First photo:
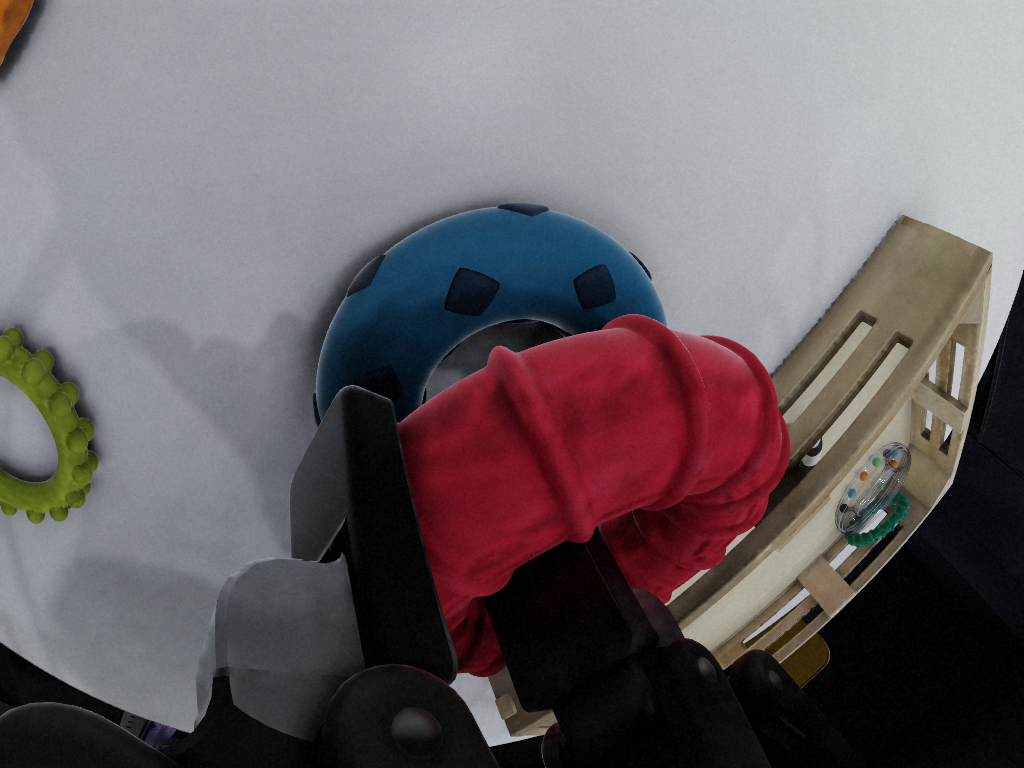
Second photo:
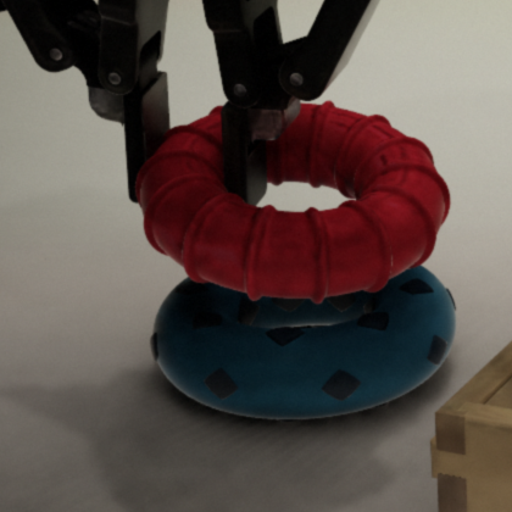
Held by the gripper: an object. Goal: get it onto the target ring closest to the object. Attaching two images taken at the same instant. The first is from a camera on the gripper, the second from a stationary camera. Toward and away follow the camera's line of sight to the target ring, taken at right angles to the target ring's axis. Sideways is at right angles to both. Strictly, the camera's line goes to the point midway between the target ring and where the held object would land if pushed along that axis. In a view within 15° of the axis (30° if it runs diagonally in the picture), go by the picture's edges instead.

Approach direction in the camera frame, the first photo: [-0.32, -0.49, 0.81]
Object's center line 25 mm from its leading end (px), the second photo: [294, 166]
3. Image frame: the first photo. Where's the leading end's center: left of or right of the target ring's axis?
Left
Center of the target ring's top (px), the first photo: [525, 426]
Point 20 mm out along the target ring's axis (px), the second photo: [298, 226]
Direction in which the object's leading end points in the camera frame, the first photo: [-0.35, -0.65, 0.67]
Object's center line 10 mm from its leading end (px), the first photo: [560, 522]
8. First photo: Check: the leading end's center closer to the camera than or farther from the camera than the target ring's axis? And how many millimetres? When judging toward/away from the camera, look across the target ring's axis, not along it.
Farther, 0.5 mm
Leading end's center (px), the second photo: [291, 235]
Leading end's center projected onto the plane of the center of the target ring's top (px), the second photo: [295, 288]
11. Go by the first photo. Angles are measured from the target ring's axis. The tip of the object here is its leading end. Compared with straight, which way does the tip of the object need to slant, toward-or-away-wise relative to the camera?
Away from the camera
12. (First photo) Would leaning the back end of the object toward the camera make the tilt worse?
No
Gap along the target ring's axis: 17.9 mm
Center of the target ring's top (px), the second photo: [302, 284]
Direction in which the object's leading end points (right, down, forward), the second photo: [-0.07, 0.86, 0.50]
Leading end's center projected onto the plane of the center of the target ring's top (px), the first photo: [513, 435]
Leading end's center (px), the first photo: [541, 484]
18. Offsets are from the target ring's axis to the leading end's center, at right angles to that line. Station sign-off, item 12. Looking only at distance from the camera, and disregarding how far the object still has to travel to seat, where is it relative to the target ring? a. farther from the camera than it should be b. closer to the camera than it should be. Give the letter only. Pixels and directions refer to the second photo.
b
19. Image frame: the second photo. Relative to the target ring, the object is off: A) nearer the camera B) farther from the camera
A
